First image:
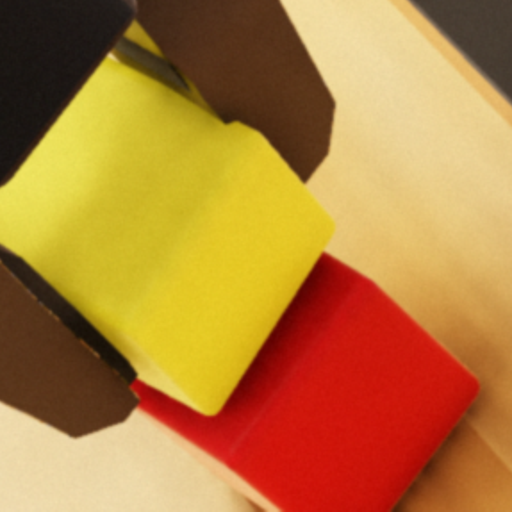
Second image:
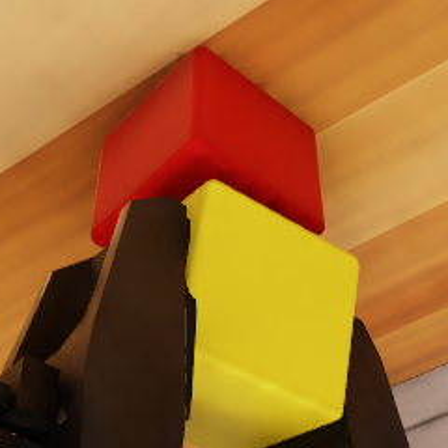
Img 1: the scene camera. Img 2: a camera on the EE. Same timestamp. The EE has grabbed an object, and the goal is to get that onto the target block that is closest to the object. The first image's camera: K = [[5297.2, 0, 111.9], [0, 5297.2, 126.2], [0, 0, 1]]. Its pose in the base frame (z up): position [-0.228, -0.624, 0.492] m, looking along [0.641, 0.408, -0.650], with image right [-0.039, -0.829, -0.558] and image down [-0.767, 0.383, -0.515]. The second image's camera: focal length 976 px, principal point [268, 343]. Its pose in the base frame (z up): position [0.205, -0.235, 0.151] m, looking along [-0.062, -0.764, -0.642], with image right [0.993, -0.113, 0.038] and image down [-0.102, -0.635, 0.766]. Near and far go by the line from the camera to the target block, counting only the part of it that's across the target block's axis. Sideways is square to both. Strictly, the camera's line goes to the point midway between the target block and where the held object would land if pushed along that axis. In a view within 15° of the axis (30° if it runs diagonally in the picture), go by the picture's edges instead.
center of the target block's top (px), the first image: [231, 328]
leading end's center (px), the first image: [191, 278]
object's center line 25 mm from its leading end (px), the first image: [118, 198]
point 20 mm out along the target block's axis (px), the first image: [145, 250]
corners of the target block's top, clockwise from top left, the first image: [235, 196], [371, 277], [228, 464], [96, 377]
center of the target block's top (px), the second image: [207, 238]
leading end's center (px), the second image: [237, 252]
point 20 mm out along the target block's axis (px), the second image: [207, 326]
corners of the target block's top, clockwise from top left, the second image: [86, 243], [196, 141], [329, 233], [217, 318]
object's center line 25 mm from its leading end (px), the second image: [212, 387]
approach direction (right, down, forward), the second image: [-0.04, -0.77, 0.64]
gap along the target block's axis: 6.1 mm
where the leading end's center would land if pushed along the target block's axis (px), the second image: [236, 227]
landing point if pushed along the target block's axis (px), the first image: [217, 301]

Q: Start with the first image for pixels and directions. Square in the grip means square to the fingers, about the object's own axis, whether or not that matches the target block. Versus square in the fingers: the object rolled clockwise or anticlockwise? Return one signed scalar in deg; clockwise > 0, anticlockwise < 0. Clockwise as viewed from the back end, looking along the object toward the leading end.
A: -6

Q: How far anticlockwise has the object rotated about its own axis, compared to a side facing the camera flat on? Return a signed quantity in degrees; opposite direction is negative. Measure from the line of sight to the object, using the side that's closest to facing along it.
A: 17

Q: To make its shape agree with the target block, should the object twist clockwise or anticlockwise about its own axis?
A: clockwise

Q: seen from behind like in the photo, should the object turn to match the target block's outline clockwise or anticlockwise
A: clockwise

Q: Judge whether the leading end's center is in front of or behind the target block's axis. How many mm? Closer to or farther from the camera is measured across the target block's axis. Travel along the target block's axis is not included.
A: behind, 5.4 mm

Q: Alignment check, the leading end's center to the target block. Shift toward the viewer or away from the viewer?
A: toward

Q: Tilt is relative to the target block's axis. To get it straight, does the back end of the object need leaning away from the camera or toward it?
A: Away from the camera

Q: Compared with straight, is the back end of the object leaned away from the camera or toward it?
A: Toward the camera

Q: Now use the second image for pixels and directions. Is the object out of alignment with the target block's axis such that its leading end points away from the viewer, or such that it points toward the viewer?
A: toward

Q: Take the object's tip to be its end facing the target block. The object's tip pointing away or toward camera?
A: toward

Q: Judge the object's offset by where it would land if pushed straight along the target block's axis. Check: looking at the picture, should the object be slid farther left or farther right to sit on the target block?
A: Farther left

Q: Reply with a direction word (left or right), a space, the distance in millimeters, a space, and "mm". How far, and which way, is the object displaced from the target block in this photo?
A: right 4.9 mm

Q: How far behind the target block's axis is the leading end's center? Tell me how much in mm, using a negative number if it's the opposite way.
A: -2.6

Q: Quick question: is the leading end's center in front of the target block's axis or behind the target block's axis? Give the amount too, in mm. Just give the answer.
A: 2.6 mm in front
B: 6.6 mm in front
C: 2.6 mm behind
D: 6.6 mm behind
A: A
